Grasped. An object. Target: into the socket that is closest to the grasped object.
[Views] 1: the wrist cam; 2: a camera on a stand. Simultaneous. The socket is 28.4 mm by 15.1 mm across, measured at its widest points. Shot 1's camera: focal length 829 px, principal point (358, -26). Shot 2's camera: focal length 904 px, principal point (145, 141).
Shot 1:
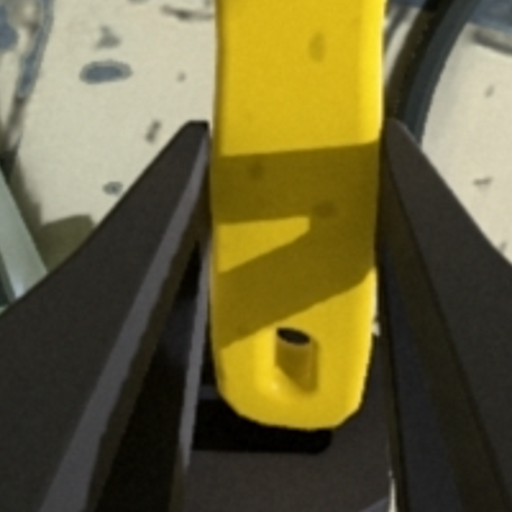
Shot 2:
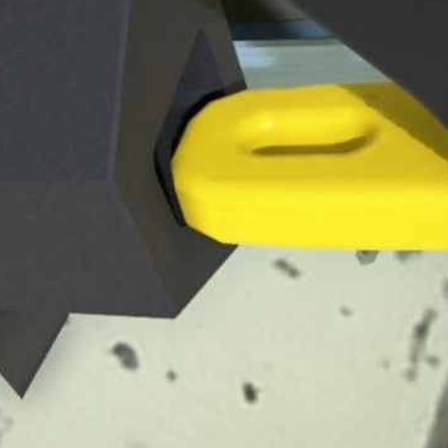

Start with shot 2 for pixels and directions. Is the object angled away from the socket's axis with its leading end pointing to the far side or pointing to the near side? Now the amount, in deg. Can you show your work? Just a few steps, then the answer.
Leading end at (184, 163)
20 mm back along its center line: (331, 161)
If it were straight, that would be at (331, 160)
The difference has a component of 0.2 px to the far side
At about 1.79 px/mm, that's 0.2 / 1.79 = 0.1 mm
Its back end leans asin(0.1 / 20) = 0° that way
Answer: 0 deg

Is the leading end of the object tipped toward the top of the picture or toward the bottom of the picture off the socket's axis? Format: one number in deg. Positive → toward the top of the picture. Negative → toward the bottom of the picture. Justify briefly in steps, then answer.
Leading end at (184, 163)
20 mm back along its center line: (331, 161)
If it were straight, that would be at (331, 160)
The difference has a component of 1.2 px toward the bottom of the picture
At about 7.88 px/mm, that's 1.2 / 7.88 = 0.2 mm
Its back end leans asin(0.2 / 20) = 1° that way, so its leading end points toward the top of the picture
Answer: 1

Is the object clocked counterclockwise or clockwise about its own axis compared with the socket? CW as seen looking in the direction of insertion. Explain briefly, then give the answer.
Across its leading end, its midline runs from (175, 135) to (193, 190)
Matched to the socket, that would run from (174, 138) to (194, 187)
So it's rolled about 5° clockwise
Answer: Clockwise

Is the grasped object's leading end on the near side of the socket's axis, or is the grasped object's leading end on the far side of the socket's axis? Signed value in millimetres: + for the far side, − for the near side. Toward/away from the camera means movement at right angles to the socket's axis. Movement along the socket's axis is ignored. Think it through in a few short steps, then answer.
Shot 2: leading end at (184, 163), socket at (192, 125)
Shot 1: leading end at (290, 402), socket at (248, 406)
Let g be the gap along the axis, d the offset away from shot 2's camera, and s the offset downward in shot 2
s ≈ 5.2 mm
In shot 2 it looks -1.3 mm out along the axis: 0.93 g + 0.36 d - 0.01 s = -1.3
In shot 1 it looks 7.0 mm across the axis (right is positive): -0.62 d + 0.78 s = 7.0
Solving: g = 0.5 mm, d = -4.7 mm
Answer: -4.7

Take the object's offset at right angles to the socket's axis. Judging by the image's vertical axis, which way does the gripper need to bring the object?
Up
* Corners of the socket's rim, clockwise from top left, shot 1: (170, 360), (335, 366), (333, 455), (152, 449)
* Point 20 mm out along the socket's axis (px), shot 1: (246, 331)
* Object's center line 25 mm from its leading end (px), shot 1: (293, 305)
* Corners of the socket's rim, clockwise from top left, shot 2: (202, 21), (228, 98), (182, 237), (148, 159)
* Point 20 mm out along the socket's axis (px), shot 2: (334, 120)
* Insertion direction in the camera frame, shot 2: [-0.91, 0.03, 0.41]
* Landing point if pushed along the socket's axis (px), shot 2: (181, 163)
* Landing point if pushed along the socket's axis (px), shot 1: (290, 404)

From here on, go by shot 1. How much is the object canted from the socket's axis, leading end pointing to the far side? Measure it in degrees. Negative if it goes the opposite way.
0

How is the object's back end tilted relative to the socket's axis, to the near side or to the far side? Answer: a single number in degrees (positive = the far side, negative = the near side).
0

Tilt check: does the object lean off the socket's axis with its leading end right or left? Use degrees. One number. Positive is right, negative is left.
0
